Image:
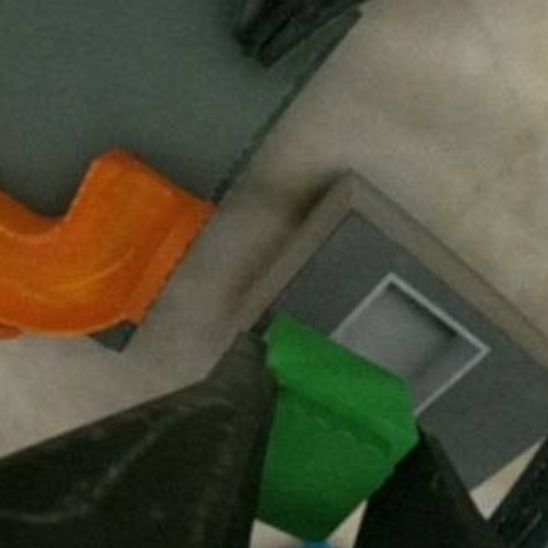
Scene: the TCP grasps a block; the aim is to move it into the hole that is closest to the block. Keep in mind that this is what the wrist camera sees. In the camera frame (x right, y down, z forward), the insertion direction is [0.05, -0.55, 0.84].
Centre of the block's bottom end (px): (303,401)
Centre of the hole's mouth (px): (393,360)
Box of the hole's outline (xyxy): [304, 279, 482, 428]
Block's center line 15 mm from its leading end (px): (298,446)
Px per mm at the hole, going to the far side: 3.3
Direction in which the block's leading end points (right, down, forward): [0.04, -0.47, 0.88]
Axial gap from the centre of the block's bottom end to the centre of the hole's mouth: 22 mm
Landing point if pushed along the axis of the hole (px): (309,343)

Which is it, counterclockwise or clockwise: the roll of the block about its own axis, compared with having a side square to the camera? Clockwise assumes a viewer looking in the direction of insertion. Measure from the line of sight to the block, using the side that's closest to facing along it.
Clockwise

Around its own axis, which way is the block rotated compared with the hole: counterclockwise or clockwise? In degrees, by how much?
Counterclockwise, 6.3 degrees

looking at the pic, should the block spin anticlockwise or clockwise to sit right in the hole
clockwise

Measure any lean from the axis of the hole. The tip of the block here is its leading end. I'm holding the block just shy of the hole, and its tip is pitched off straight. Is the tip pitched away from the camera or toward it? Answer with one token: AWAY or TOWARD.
AWAY

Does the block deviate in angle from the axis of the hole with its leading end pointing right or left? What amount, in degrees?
Left, 0.4 degrees

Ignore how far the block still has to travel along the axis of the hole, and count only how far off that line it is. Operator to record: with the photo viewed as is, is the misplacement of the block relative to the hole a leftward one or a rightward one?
Leftward

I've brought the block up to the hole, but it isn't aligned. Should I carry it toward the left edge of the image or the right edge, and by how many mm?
The right edge, 21 mm

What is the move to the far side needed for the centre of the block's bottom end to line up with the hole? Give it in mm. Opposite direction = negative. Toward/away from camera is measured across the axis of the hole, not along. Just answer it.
6

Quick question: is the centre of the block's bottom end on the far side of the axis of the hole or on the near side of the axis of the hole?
Near side

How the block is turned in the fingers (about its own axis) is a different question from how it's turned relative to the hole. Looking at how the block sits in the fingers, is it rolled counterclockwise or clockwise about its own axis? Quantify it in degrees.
Clockwise, 0.8 degrees
